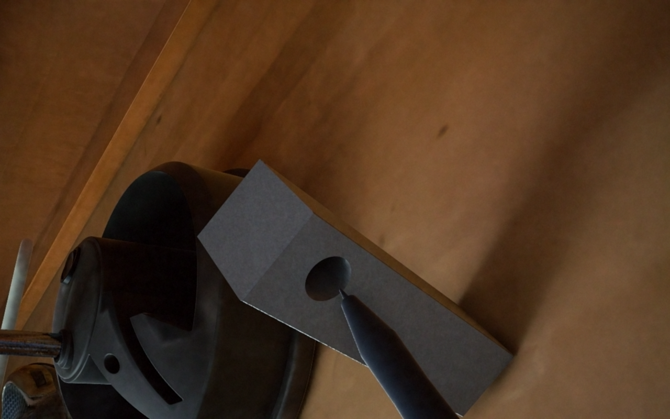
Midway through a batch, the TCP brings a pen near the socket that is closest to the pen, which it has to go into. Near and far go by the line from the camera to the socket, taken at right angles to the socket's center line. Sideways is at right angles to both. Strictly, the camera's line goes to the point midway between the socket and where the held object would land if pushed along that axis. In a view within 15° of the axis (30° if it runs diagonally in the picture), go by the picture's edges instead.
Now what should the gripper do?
Swing the pen's back end 5 degrees right, pivoting on its leading end. Move the pen 5.3 mm away from the camera. Then slide it straight in.
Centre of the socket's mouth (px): [328, 279]
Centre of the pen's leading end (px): [340, 288]
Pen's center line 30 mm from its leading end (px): [402, 378]
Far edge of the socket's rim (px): [340, 292]
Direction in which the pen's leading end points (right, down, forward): [-0.41, -0.50, 0.76]

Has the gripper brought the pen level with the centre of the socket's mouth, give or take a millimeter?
No
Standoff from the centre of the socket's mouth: 10.5 mm
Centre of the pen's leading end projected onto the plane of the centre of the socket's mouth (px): [319, 266]
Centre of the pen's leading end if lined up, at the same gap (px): [349, 302]
